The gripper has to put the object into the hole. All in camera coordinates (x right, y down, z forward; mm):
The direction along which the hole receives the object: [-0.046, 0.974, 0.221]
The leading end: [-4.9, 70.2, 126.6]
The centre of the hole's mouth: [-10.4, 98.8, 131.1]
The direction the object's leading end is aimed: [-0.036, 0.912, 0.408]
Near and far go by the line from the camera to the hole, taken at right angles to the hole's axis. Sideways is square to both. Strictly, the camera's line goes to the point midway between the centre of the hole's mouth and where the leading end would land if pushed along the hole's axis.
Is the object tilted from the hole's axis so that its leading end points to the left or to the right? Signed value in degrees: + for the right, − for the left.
+1

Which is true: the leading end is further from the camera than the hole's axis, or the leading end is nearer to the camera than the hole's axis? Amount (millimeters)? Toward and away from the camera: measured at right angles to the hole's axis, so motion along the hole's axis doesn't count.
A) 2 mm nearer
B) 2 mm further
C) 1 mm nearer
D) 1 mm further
B

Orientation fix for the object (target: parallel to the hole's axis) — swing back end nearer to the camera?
No

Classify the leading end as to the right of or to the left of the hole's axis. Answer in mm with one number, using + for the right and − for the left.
+4
